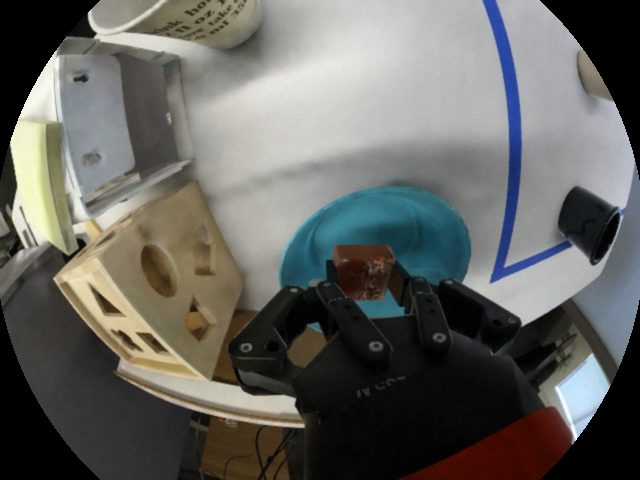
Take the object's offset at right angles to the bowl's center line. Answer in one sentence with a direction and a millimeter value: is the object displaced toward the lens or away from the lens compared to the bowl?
It is displaced 26.7 mm toward the lens.
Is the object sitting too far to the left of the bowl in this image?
Yes
